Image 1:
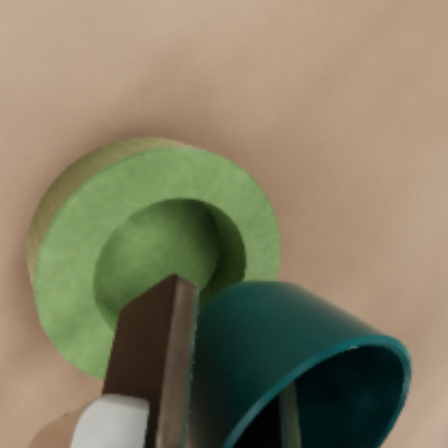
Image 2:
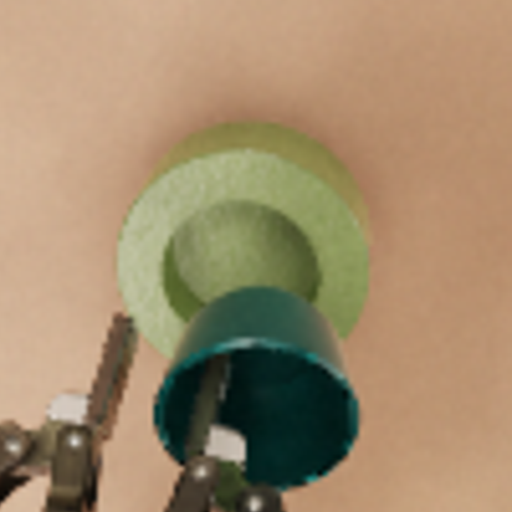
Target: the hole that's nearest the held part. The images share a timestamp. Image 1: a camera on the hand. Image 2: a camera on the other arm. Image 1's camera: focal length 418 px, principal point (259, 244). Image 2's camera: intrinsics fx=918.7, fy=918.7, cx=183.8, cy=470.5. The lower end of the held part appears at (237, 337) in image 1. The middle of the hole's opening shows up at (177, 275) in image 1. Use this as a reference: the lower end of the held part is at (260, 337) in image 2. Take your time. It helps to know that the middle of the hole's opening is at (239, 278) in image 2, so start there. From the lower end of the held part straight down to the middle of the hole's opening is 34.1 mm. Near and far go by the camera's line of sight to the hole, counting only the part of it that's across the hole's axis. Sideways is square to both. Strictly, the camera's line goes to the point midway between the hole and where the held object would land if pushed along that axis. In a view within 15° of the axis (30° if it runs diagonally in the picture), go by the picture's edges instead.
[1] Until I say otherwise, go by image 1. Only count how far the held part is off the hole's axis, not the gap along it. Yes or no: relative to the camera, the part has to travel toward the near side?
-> Yes

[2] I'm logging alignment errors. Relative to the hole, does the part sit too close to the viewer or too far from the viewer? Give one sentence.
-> It sits too far from the viewer.

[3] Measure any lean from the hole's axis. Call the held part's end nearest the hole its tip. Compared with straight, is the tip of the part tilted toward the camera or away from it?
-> The tip is tilted 7° toward the camera.

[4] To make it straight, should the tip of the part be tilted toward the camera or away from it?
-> The tip should be tilted 7° away from the camera.
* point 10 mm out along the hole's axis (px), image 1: (187, 286)
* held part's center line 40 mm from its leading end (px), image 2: (256, 414)
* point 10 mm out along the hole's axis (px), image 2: (236, 290)
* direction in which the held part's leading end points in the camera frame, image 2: [0.09, -0.71, 0.70]
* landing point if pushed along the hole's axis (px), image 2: (270, 292)
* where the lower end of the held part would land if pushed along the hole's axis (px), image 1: (196, 295)

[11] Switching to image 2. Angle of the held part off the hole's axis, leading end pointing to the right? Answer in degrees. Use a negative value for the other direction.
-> -5
